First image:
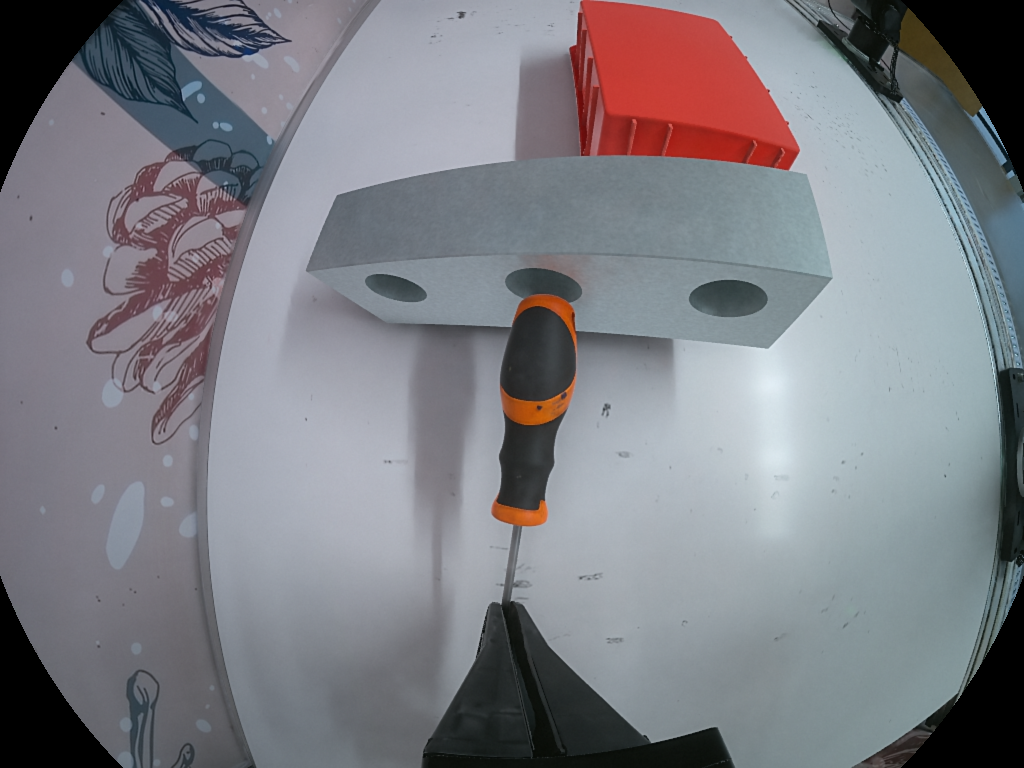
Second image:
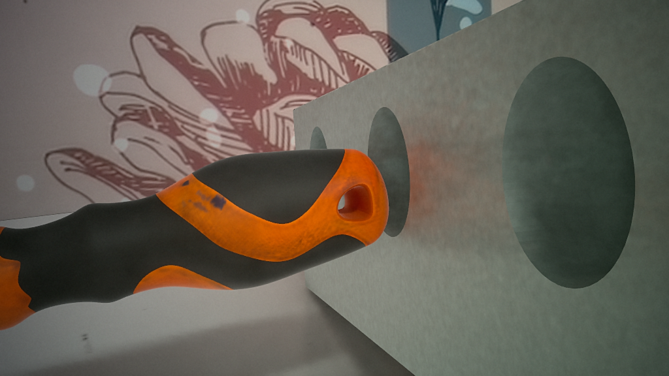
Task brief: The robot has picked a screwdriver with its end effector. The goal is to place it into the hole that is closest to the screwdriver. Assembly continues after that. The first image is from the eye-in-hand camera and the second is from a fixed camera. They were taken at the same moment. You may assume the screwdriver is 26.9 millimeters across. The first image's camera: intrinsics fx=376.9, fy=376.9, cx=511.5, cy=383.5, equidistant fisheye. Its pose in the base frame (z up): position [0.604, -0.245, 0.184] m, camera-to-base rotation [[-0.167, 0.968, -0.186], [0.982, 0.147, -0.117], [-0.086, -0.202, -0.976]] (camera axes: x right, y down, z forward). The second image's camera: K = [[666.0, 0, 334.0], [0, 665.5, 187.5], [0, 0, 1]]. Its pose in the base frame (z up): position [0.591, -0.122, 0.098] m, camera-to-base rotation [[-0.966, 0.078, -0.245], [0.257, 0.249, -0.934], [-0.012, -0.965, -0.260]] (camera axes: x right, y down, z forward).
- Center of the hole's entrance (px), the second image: [386, 172]
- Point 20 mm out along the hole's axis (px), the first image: [534, 340]
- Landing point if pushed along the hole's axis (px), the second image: [389, 190]

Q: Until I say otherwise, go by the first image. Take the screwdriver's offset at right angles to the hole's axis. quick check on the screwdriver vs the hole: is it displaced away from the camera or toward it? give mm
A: away from the camera, 4 mm
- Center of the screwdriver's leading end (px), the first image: [548, 296]
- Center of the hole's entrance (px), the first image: [543, 287]
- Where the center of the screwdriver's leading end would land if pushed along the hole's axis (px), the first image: [548, 292]

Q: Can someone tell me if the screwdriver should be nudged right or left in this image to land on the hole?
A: It should be nudged left.

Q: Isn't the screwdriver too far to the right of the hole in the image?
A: Yes
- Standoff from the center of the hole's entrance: 2 mm
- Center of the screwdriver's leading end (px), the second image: [382, 191]
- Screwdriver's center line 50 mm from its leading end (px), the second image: [145, 245]

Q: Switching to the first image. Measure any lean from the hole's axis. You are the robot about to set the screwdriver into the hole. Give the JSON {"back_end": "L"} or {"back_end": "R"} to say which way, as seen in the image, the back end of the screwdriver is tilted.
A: {"back_end": "R"}

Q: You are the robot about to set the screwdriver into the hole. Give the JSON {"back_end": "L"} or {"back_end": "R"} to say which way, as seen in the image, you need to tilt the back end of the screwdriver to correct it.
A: {"back_end": "L"}
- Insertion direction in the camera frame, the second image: [0.97, -0.08, 0.24]

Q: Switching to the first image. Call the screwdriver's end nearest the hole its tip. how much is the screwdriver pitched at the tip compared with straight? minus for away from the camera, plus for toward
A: +8°

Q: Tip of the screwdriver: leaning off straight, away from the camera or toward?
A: Toward
